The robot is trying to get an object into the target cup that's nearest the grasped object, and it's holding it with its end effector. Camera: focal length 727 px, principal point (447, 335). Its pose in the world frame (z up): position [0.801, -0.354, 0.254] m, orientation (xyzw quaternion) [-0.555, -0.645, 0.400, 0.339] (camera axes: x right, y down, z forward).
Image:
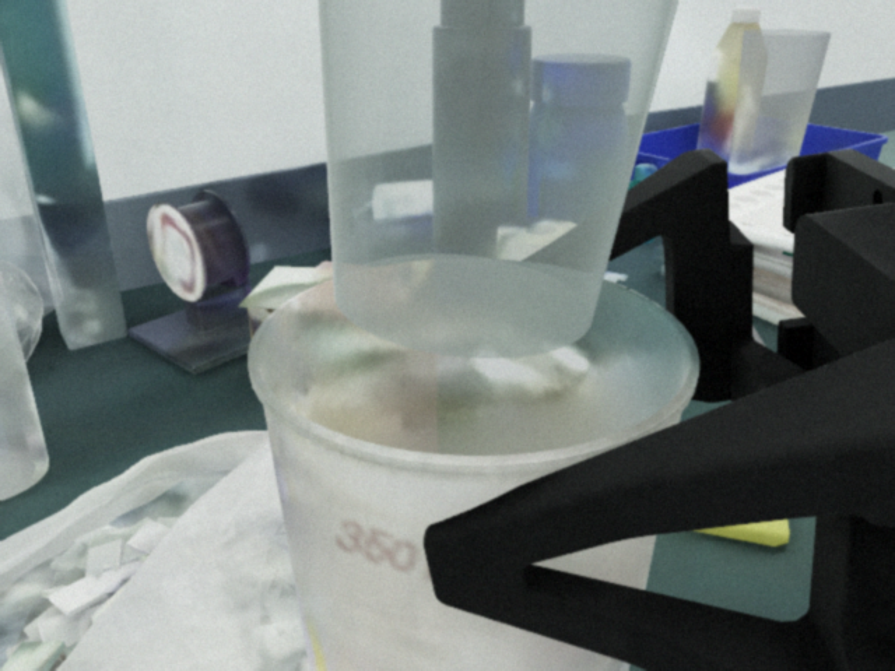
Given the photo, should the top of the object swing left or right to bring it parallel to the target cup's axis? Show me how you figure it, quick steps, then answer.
Leading end at (463, 298)
50 mm back along its center line: (491, 32)
If it were straight, that would be at (464, 31)
The difference has a component of 26.9 px right
At about 5.81 px/mm, that's 26.9 / 5.81 = 4.6 mm
Its top leans asin(4.6 / 50) = 5° that way, so its leading end points left
Answer: Left
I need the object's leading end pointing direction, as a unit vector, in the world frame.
[0.03, -0.09, -1.00]
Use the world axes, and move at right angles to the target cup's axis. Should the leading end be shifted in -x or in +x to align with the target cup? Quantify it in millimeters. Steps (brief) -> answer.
Move right ≈ 1.8 mm, along [-0.13, 0.99, 0.00]
Move away from the camera ≈ -4.3 mm, along [-0.99, -0.13, 0.00]
x: 1.8 × -0.13 + -4.3 × -0.99 = 4.0 mm
Answer: +x, 4.0 mm
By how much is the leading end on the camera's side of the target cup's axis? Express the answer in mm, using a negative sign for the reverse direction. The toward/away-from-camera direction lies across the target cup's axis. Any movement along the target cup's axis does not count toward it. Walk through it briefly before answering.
Leading end at (463, 298), target cup at (472, 333)
Gap along the axis ≈ 5.8 mm
Pushed straight in, it lands at (463, 323)
Its miss has a component of 9.3 px away from the camera
Scale that way ≈ 2.17 px/mm
Offset = 9.3 / 2.17 = 4.3 mm
Answer: -4.3
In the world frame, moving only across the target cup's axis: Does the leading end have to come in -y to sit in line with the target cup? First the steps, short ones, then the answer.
Move right ≈ 1.8 mm, along [-0.13, 0.99, 0.00]
Move away from the camera ≈ -4.3 mm, along [-0.99, -0.13, 0.00]
y: 1.8 × 0.99 + -4.3 × -0.13 = 2.3 mm
Answer: No
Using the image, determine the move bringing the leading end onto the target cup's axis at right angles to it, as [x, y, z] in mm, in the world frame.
[4.1, 2.3, 0.0]
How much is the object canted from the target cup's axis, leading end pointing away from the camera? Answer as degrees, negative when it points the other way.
-1
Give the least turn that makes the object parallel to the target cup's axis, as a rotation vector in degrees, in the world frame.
[5, 2, 0]
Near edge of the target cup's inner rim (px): (473, 458)
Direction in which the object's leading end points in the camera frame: [-0.09, 0.90, 0.44]
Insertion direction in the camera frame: [0.01, 0.89, 0.45]
